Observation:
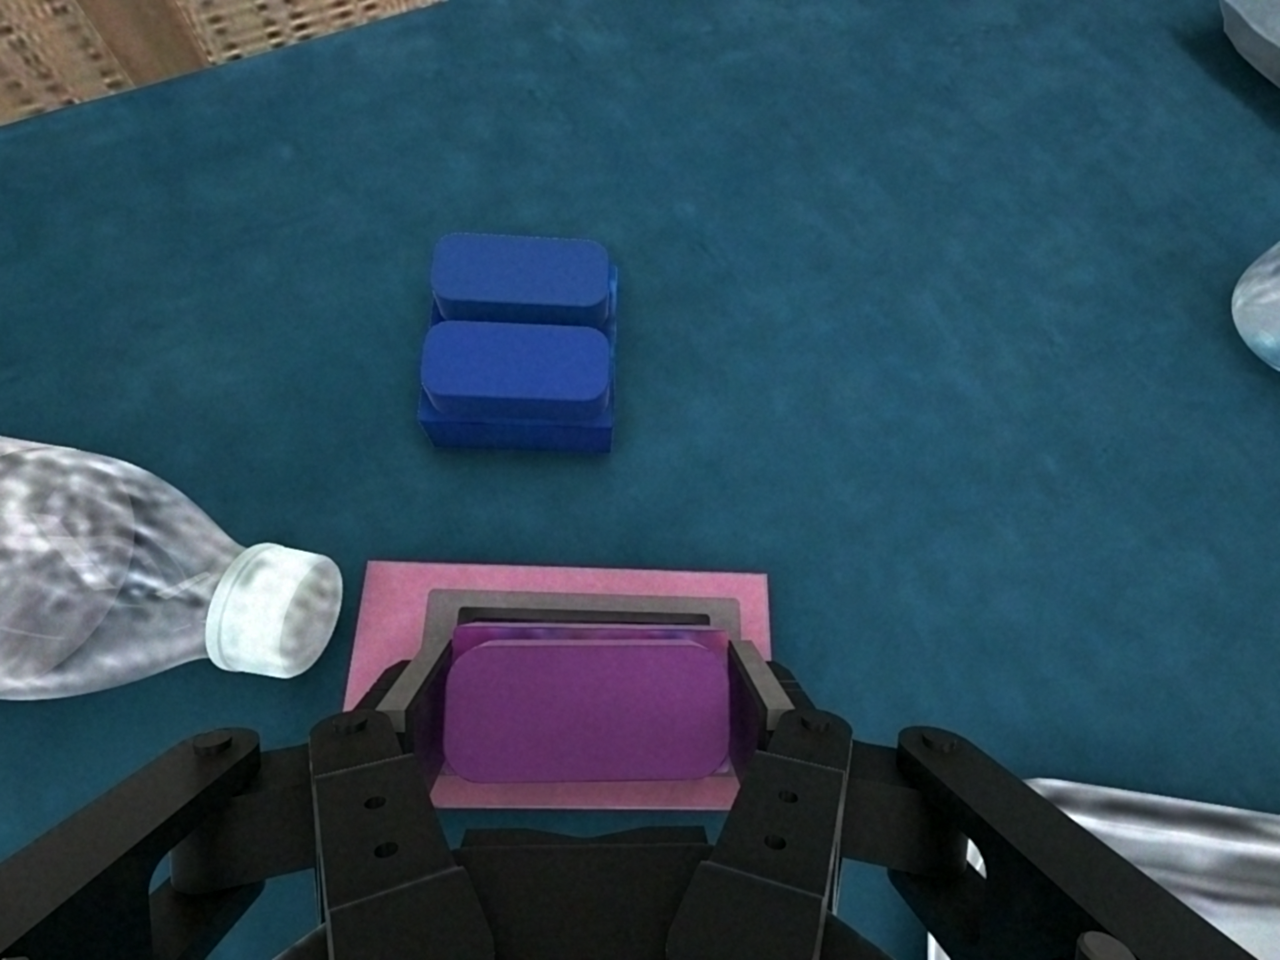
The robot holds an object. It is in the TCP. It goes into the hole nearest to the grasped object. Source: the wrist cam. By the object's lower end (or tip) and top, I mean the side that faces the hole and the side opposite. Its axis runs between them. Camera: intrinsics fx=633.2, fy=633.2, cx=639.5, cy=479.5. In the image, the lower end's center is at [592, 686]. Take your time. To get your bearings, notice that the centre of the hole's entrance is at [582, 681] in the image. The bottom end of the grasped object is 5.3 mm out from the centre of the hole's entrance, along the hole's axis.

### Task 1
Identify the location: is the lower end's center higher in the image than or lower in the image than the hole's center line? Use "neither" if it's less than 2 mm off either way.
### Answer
neither
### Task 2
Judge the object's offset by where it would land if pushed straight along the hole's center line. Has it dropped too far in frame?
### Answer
Yes
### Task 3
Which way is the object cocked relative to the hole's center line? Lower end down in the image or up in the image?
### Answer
up
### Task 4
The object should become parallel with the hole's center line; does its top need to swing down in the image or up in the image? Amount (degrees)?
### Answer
up, 9 degrees
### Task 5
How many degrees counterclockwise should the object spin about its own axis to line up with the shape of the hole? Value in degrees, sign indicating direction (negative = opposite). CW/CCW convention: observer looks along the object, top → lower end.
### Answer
-1
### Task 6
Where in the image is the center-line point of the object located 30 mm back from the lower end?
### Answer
[592, 707]
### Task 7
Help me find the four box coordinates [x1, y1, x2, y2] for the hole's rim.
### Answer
[442, 606, 712, 758]
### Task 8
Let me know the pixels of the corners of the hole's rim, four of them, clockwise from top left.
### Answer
[458, 606], [709, 613], [712, 758], [442, 755]
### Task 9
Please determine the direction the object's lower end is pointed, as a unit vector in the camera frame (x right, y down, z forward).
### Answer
[-0.07, 0.18, 0.98]
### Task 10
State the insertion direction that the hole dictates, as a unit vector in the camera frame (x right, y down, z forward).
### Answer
[-0.08, 0.34, 0.94]
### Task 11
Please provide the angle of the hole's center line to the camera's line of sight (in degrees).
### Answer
2 degrees
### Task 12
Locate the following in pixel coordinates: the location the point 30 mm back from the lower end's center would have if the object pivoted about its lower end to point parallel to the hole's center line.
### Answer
[593, 682]
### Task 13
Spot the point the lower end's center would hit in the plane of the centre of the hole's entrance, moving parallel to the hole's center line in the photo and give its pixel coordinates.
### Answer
[592, 687]
